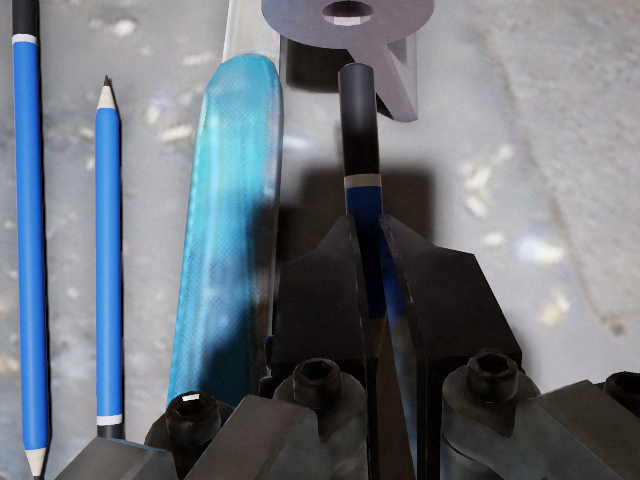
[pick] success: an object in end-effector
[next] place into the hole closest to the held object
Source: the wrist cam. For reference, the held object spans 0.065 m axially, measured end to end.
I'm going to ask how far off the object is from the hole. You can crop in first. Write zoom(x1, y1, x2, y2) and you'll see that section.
zoom(250, 0, 510, 260)
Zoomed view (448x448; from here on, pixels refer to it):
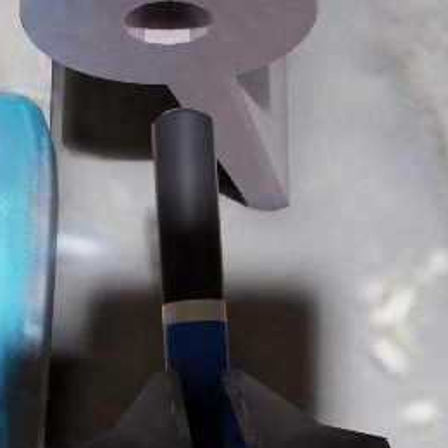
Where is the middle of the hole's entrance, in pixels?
(168, 23)
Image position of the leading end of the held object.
(181, 111)
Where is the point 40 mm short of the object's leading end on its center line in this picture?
(201, 442)
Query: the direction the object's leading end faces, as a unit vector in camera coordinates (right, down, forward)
[-0.06, -1.00, 0.05]
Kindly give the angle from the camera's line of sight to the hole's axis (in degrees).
63 degrees
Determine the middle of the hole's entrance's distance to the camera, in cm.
14.1 cm
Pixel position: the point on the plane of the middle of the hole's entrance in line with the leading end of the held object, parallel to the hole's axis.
(181, 29)
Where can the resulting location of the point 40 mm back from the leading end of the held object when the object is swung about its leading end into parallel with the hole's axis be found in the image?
(183, 441)
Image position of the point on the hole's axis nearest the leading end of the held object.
(168, 106)
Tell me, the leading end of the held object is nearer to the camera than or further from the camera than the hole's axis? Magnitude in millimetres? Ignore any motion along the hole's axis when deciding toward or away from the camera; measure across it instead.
Further, 1.6 mm
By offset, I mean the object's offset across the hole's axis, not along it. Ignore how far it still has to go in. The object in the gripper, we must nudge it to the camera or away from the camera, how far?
To the camera, 1.6 mm.
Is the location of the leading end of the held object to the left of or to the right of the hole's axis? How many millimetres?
Right, 1.6 mm
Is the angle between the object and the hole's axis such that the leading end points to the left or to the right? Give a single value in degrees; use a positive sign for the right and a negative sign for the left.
-3
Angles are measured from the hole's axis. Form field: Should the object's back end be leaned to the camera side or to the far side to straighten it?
The back end should be leaned 4° to the camera side.
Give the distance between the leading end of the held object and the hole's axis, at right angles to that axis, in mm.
2.2 mm
